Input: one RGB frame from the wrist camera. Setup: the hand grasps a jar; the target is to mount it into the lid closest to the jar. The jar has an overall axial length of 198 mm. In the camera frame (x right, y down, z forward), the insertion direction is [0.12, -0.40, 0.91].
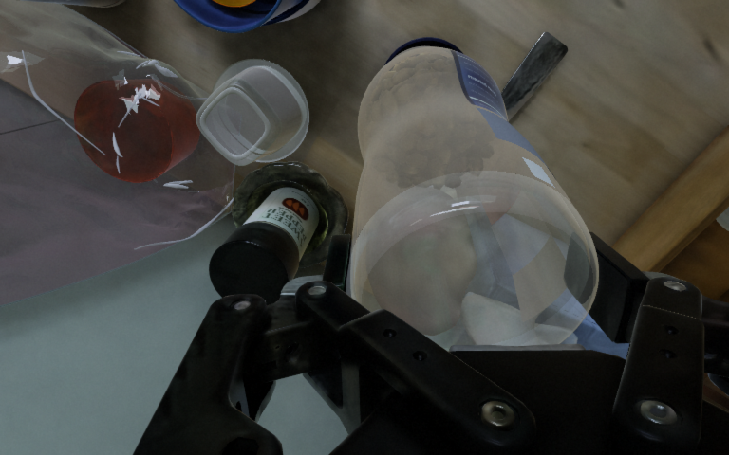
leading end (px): (421, 92)
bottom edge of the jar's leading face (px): (418, 134)
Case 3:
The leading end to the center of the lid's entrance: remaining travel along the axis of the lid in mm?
Hard to tell when looking along the axis: about 0 to 14 mm. A side view would settle it.
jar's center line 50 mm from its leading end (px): (428, 123)
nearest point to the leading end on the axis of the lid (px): (425, 90)
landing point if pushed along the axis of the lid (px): (421, 91)
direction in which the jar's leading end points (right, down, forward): [0.02, -0.61, 0.79]
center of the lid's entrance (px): (425, 88)
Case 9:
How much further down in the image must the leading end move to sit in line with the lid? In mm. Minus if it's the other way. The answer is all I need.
-2
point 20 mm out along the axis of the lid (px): (426, 92)
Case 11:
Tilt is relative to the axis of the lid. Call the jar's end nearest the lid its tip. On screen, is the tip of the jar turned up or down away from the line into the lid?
up
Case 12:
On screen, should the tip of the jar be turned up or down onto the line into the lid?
down
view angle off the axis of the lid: 6°
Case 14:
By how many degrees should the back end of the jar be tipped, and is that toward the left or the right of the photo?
5°, toward the left.
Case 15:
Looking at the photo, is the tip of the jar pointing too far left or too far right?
It's pointing too far left.
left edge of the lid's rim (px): (380, 88)
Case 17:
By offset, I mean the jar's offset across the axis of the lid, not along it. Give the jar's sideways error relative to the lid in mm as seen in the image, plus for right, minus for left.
-3 mm
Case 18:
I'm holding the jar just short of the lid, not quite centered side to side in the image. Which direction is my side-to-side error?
Leftward.
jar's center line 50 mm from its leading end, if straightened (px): (421, 103)
